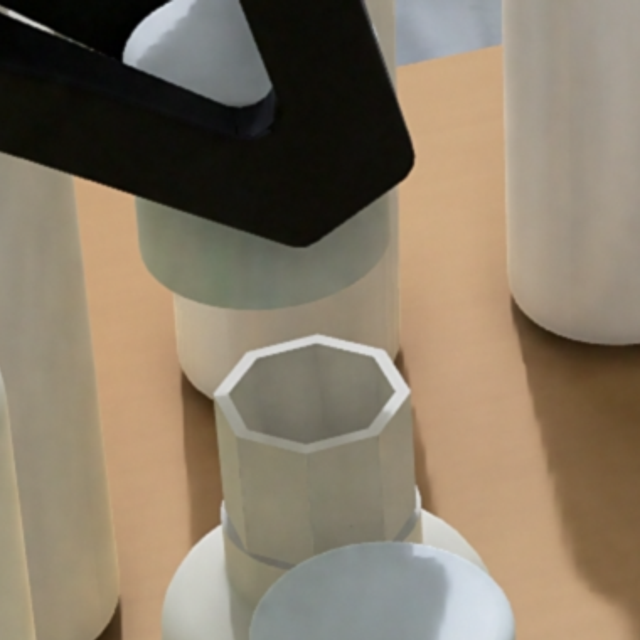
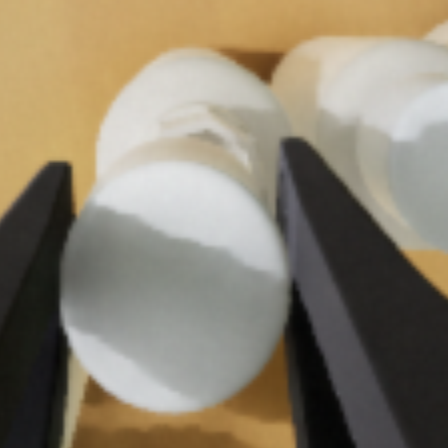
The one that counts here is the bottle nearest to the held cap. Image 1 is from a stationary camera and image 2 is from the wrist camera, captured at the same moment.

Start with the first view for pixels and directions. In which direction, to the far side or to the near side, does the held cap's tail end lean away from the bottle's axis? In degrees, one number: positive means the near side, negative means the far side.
0

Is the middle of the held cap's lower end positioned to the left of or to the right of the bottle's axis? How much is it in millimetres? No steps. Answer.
3 mm left

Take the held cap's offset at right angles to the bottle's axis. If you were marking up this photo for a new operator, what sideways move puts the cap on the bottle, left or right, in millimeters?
Right, 3 mm

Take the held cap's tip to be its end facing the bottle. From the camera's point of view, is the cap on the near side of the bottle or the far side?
The far side.
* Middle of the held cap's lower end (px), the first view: (265, 239)
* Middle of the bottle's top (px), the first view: (311, 393)
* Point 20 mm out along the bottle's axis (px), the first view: (299, 230)
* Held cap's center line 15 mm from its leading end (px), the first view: (255, 111)
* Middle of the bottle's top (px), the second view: (200, 188)
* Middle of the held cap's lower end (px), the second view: (177, 238)
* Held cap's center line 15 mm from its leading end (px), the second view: (175, 267)
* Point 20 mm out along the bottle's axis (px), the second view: (203, 215)
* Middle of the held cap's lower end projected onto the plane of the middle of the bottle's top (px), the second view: (177, 213)
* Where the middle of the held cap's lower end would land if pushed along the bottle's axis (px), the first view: (276, 377)

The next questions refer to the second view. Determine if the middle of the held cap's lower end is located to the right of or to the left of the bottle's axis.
Left

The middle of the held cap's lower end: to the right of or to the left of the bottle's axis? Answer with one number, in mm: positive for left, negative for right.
3

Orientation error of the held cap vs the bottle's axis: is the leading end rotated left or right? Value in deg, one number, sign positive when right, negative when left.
0
